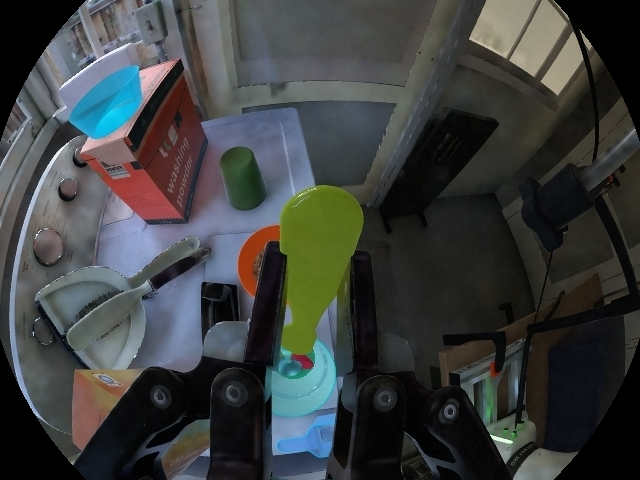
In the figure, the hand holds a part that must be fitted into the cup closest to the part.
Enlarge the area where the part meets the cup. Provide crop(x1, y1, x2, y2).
crop(190, 240, 430, 480)
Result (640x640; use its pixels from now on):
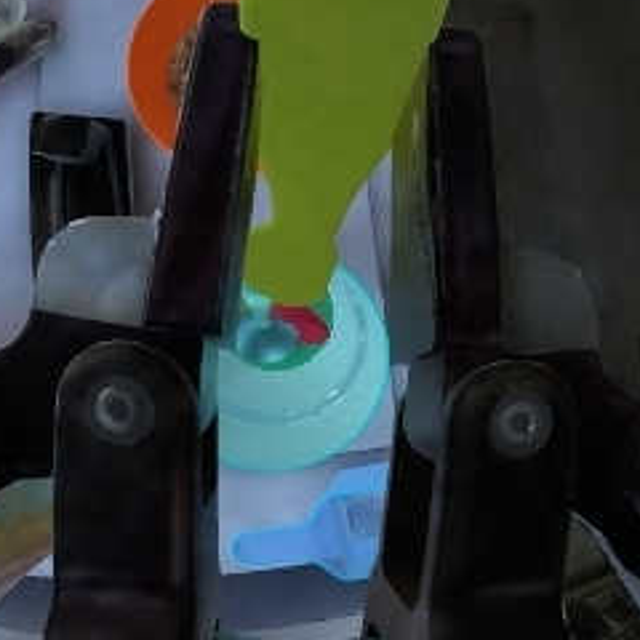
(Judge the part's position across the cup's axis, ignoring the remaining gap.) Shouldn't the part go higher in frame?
No
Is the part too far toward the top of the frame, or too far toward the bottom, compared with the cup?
Too far toward the top
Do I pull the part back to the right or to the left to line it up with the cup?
left
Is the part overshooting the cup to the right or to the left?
right
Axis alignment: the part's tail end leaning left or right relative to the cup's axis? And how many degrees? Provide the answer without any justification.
Right, 3 degrees
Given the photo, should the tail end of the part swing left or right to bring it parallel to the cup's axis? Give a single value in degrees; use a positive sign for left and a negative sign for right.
3
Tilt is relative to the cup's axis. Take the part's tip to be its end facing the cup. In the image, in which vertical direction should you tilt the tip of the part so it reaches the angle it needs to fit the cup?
Up
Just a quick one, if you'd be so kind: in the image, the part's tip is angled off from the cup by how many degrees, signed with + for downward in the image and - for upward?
+17°
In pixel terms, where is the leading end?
(292, 305)
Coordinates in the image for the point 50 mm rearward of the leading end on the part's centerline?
(301, 267)
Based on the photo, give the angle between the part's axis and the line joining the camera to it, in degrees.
12 degrees
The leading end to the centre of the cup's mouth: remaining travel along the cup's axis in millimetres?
Hard to tell when looking along the axis: about 0 to 17 mm. A look from the side would settle it.
